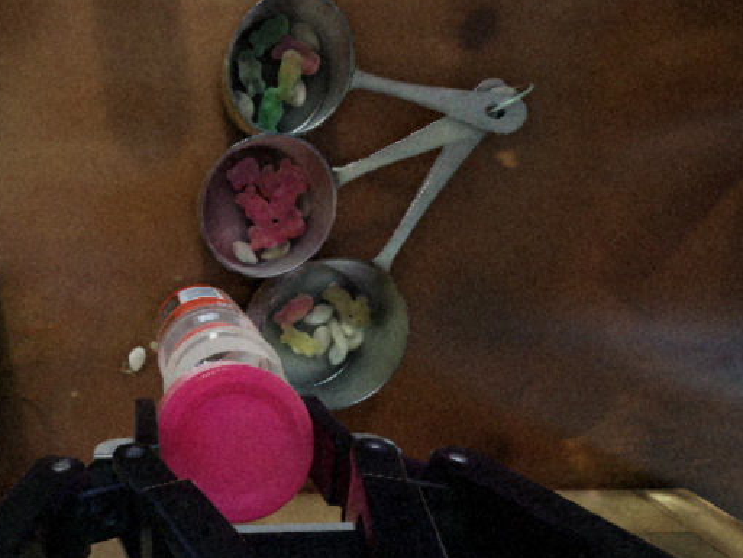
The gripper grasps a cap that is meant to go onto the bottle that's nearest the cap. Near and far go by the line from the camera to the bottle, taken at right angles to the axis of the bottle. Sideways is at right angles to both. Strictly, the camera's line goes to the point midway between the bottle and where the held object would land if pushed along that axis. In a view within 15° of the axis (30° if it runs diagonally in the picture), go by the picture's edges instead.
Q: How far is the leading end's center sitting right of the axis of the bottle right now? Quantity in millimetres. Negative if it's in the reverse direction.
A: -6.2
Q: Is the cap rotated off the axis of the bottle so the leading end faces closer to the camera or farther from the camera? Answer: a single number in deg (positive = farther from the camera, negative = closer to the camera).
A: +15.1
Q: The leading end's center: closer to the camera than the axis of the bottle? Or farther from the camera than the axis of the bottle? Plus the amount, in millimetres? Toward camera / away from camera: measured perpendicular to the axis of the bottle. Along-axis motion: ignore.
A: Farther, 3.5 mm
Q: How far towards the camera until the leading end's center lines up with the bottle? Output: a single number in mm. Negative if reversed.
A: +3.5
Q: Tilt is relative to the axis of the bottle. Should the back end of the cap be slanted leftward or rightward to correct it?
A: It should be slanted leftward.
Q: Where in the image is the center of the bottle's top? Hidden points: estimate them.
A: x=224, y=388
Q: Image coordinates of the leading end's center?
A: x=224, y=433
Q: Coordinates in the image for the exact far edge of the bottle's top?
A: x=243, y=437
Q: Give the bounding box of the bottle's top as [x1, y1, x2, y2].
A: [167, 332, 283, 440]
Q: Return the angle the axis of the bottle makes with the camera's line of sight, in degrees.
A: 24.0°
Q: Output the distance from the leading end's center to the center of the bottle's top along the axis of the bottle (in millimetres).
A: 29.5 mm
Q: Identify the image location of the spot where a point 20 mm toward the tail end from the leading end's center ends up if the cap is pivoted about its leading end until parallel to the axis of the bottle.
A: x=235, y=463
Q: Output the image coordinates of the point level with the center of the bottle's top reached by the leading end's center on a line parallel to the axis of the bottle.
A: x=213, y=401
